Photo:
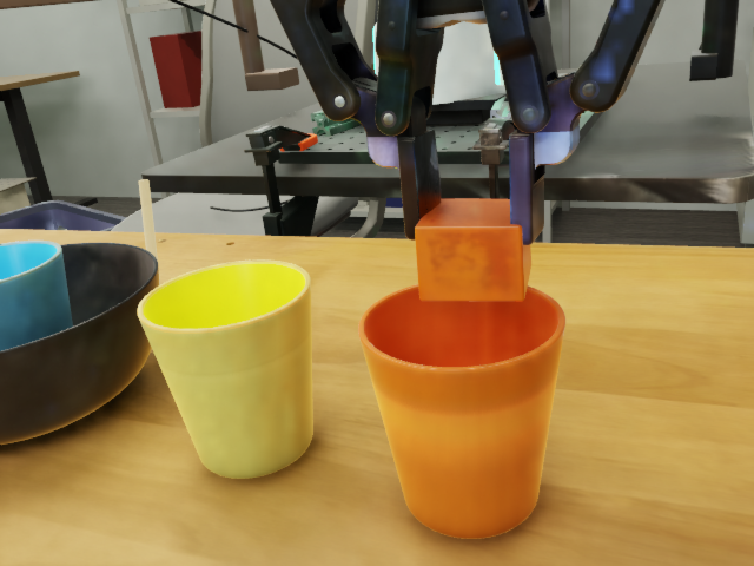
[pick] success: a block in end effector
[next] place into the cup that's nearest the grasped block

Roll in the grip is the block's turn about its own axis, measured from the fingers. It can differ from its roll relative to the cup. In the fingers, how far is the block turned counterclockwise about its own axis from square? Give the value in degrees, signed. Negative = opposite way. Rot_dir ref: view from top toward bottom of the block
10
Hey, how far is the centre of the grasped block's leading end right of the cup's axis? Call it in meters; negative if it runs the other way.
0.008
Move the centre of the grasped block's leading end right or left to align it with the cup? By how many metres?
left, 0.008 m
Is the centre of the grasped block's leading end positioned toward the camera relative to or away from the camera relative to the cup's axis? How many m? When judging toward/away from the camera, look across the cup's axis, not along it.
away, 0.004 m
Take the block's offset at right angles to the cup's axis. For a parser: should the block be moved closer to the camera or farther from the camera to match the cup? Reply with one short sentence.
It should be moved closer to the camera.
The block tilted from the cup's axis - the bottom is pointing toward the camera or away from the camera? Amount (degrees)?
toward, 2°
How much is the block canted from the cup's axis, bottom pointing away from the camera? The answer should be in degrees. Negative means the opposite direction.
-2
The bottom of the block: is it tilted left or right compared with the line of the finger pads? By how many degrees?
0°
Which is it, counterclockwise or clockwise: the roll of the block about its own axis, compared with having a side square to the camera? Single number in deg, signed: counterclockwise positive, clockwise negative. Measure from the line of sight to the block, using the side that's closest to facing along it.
-8
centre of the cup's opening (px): (459, 318)
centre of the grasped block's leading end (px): (477, 283)
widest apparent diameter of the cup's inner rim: 194 px
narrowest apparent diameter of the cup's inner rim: 85 px
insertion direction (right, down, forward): [0.11, 0.92, 0.38]
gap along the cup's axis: 0.012 m
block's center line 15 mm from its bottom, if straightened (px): (475, 245)
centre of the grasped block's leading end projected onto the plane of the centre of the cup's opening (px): (479, 313)
